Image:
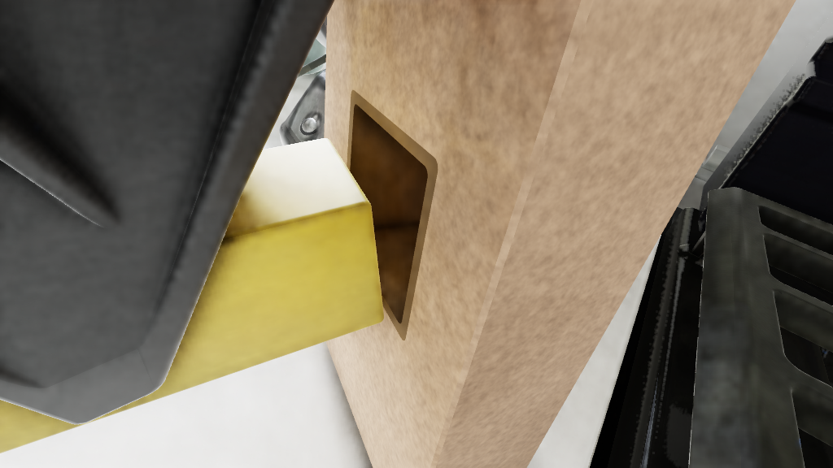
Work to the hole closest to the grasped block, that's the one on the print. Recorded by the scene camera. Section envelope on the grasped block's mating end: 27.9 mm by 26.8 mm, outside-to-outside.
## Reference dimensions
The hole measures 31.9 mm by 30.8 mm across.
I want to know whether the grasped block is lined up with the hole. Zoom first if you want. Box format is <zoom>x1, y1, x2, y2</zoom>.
<zoom>160, 20, 590, 450</zoom>
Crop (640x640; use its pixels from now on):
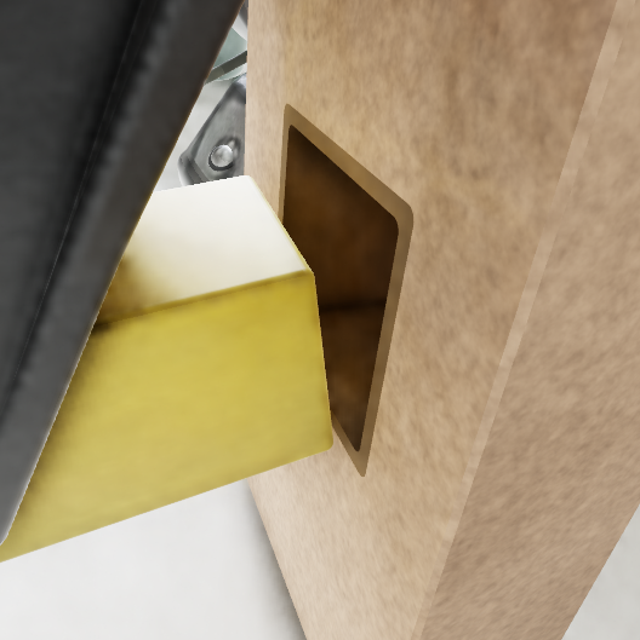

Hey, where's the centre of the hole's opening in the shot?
[322, 281]

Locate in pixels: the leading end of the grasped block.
[293, 307]

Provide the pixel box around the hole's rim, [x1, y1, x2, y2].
[276, 121, 400, 456]

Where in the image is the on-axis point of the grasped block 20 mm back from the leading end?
[132, 348]

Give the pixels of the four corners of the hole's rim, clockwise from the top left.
[289, 121], [400, 222], [358, 456], [276, 315]

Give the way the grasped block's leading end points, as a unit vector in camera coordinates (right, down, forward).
[0.92, -0.26, 0.30]

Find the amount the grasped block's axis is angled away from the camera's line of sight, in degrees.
81°

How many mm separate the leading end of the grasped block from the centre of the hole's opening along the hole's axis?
3.0 mm

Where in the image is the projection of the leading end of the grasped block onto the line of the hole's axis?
[299, 284]

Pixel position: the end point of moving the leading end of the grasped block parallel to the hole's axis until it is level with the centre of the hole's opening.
[315, 304]

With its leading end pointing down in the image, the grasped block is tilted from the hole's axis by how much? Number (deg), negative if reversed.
-8

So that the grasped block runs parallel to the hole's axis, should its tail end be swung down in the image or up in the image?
Up

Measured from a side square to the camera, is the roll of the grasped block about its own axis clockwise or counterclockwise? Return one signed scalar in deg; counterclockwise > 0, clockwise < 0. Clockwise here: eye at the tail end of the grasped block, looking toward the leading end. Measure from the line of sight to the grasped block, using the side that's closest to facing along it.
-36

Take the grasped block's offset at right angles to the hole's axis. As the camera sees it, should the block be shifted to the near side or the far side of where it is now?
the near side

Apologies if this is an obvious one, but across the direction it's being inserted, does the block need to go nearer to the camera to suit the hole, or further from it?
nearer

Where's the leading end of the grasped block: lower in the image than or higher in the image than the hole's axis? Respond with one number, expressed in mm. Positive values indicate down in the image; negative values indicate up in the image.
2.8

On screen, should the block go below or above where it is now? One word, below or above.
above

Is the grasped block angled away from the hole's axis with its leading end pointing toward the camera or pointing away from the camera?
Toward

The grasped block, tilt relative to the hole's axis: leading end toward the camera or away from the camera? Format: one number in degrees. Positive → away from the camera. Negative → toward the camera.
-9
